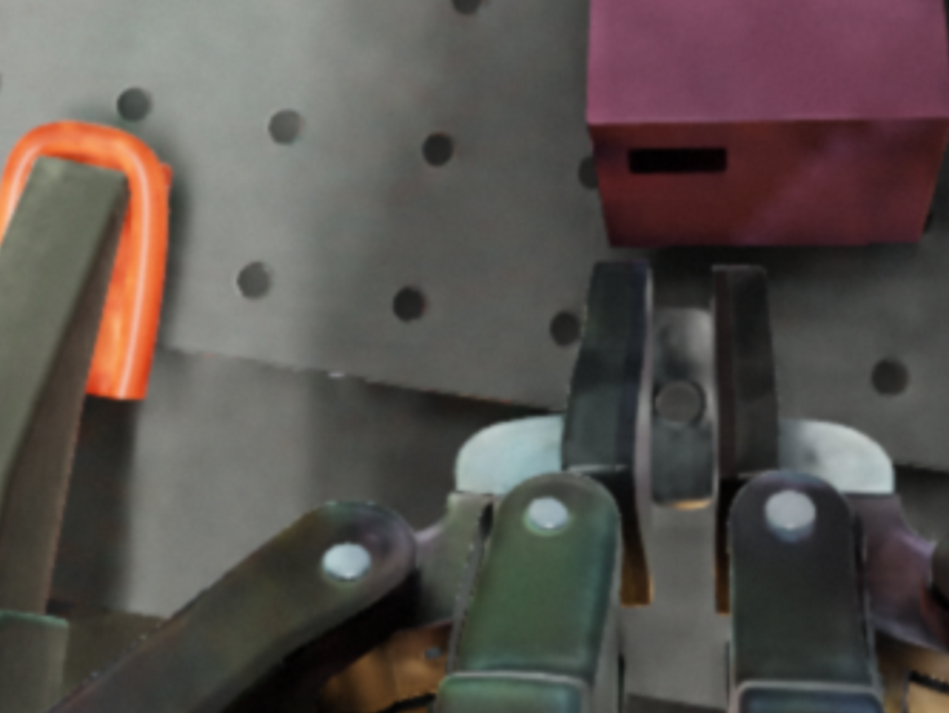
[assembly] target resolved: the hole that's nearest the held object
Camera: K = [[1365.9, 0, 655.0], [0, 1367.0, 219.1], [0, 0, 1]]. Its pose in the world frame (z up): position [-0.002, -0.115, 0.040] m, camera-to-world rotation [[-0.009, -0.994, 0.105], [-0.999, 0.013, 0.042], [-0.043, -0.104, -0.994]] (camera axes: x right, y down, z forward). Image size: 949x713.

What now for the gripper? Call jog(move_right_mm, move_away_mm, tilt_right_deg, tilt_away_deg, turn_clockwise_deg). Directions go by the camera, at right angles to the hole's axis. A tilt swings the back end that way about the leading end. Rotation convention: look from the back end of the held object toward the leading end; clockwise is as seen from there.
jog(-0.1, -6.5, 0, -8, 0)
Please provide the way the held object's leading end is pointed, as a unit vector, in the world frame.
[0.97, 0.00, -0.23]
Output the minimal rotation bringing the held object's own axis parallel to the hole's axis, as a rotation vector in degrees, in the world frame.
[0, 8, 0]
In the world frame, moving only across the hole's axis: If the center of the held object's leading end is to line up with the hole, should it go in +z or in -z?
+z
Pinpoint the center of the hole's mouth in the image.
(677, 160)
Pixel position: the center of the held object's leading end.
(678, 308)
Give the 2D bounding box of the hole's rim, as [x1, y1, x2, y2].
[625, 147, 727, 173]
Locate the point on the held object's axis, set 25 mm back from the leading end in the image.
(679, 502)
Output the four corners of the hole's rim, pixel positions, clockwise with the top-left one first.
(625, 148), (727, 147), (727, 172), (629, 173)
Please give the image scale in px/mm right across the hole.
7.5
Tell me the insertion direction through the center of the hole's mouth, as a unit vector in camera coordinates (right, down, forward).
[0.01, -0.89, 0.46]
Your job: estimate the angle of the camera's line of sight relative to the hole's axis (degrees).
60.3°
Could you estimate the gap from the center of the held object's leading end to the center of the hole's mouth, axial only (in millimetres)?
18.5 mm
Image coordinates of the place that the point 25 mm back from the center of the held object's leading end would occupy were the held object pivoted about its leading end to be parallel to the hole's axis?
(678, 496)
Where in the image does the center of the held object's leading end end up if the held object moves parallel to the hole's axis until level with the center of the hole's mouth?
(678, 184)
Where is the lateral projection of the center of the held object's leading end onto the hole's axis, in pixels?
(677, 288)
